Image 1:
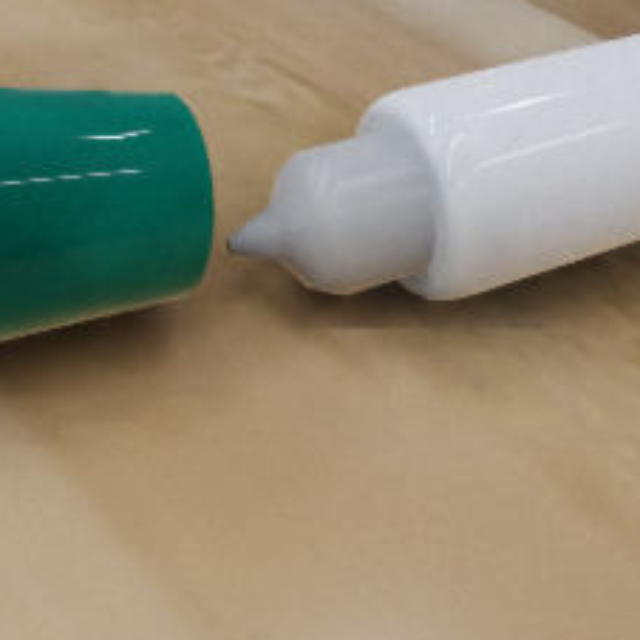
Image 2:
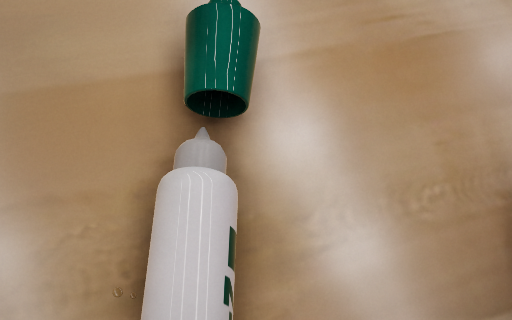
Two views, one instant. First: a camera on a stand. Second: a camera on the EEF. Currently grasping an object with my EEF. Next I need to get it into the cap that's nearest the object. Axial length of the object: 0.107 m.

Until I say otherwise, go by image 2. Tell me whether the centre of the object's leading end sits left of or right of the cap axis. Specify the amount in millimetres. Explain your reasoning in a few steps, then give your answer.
Leading end at (203, 128), cap at (216, 104)
Gap along the axis ≈ 4.5 mm
Pushed straight in, it lands at (204, 110)
Its miss has a component of 11.0 px left
Scale that way ≈ 4.3 px/mm
Offset = 11.0 / 4.3 = 2.6 mm
=> Left, 2.6 mm
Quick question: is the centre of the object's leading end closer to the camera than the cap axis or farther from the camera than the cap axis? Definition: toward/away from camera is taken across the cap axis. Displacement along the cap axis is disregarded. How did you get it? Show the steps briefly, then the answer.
Image 2: leading end at (203, 128), cap at (216, 104)
Image 1: leading end at (229, 247), cap at (174, 192)
Let g be the gap along the axis, d the offset away from image 2's camera, and s the offset to the right in image 2
s ≈ -2.6 mm
In image 2 it looks 5.8 mm out along the axis: 0.89 g + 0.45 d = 5.8
In image 1 it looks 3.8 mm out along the axis: 0.93 g - 0.26 d - 0.26 s = 3.8
Solving: g = 4.5 mm, d = 4.0 mm
=> Farther
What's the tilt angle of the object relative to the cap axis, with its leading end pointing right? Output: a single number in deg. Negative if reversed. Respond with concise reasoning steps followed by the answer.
Leading end at (203, 128)
30 mm back along its center line: (193, 247)
If it were straight, that would be at (191, 255)
The difference has a component of 1.6 px right
At about 4.76 px/mm, that's 1.6 / 4.76 = 0.3 mm
Its tail end leans asin(0.3 / 30) = 1° that way, so its leading end points left
=> -1
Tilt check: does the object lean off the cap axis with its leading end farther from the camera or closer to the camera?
Farther
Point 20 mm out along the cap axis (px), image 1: (394, 169)
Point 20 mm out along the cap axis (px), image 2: (209, 186)
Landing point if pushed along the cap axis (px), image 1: (174, 254)
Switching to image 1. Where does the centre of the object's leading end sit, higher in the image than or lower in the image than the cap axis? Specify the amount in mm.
Lower, 4.6 mm
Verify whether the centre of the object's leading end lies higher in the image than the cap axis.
No
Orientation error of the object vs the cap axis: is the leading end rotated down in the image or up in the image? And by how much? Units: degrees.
Down, 8°
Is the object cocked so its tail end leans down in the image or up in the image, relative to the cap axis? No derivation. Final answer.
Up
